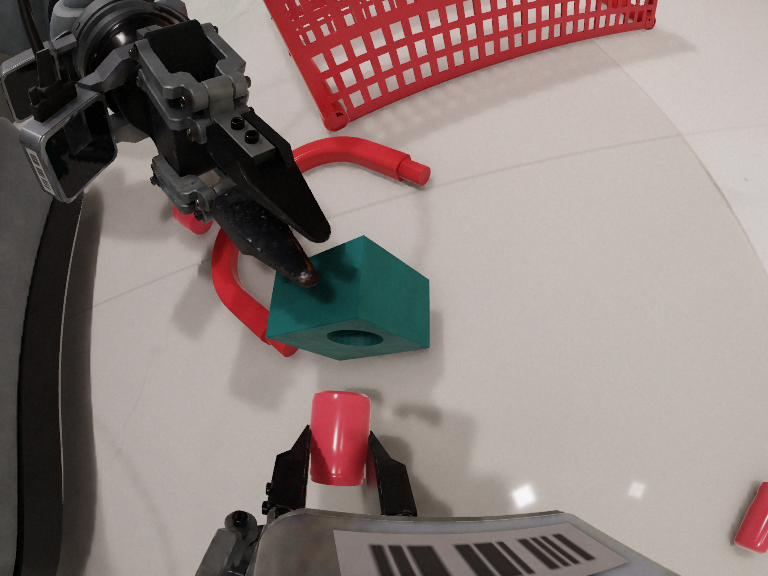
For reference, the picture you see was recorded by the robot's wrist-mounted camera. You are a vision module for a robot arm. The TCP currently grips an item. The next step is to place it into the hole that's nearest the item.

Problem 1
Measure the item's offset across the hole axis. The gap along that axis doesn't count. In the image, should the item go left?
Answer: No
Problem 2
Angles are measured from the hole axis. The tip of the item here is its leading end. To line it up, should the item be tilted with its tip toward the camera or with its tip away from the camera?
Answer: Tilt it 3° with its tip away from the camera.
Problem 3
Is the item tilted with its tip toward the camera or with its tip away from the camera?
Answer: It's tilted 3° with its tip toward the camera.
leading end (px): (342, 393)
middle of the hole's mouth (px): (354, 338)
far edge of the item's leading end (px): (342, 395)
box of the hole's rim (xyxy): [326, 329, 383, 345]
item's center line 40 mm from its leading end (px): (336, 477)
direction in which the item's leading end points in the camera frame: [0.05, -0.93, 0.36]
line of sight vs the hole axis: 74°
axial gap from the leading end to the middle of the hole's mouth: 28.5 mm
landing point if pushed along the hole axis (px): (346, 334)
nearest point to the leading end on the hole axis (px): (351, 395)
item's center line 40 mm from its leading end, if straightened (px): (337, 478)
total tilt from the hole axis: 3°
